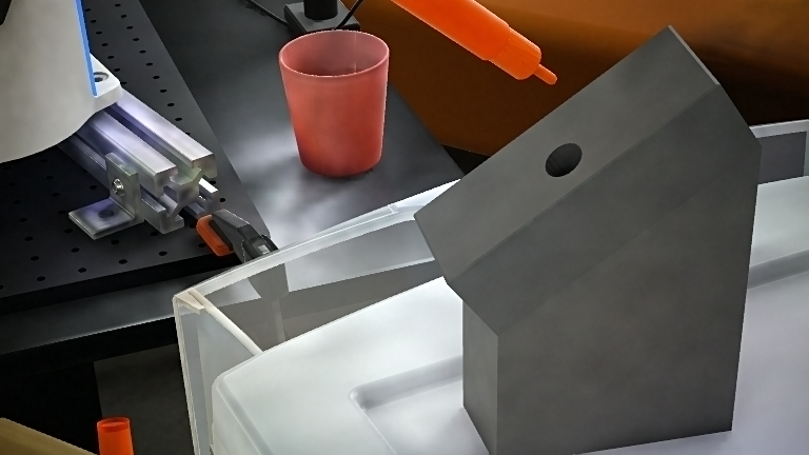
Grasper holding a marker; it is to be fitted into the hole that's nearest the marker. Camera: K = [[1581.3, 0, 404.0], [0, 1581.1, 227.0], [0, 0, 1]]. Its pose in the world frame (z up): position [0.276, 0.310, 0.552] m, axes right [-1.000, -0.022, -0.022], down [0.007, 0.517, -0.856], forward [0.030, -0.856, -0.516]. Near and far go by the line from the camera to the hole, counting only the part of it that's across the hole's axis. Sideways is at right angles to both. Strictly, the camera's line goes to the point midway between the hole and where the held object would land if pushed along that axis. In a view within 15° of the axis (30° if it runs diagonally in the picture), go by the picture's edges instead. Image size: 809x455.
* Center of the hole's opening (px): (563, 160)
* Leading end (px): (554, 81)
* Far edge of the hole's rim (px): (555, 149)
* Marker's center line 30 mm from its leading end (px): (462, 18)
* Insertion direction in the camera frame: [0.54, 0.56, 0.63]
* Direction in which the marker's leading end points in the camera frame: [0.69, 0.37, 0.62]
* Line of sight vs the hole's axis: 49 degrees
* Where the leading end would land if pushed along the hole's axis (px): (592, 130)
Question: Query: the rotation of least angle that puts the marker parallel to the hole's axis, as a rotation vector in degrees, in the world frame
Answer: [7, -12, 0]
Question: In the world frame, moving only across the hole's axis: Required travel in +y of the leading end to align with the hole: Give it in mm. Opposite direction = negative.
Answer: +4
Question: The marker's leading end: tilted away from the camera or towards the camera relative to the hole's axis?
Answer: Away
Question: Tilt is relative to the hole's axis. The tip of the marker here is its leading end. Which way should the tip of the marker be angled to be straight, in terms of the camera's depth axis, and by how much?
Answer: Toward the camera, 3°
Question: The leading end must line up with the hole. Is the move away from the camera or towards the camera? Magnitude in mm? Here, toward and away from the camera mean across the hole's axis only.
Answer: Towards, 2 mm
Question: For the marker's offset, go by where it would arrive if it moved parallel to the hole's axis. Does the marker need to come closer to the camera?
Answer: Yes.
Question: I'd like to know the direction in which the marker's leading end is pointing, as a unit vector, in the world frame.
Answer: [-0.67, -0.36, -0.65]
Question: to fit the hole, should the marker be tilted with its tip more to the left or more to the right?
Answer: left
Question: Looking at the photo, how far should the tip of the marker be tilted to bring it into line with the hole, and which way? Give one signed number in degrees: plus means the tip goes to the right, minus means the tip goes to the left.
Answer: -14°
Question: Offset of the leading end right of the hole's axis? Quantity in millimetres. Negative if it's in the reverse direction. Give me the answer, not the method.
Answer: +9
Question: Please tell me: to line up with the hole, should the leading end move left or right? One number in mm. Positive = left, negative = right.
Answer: +9
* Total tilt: 14 degrees
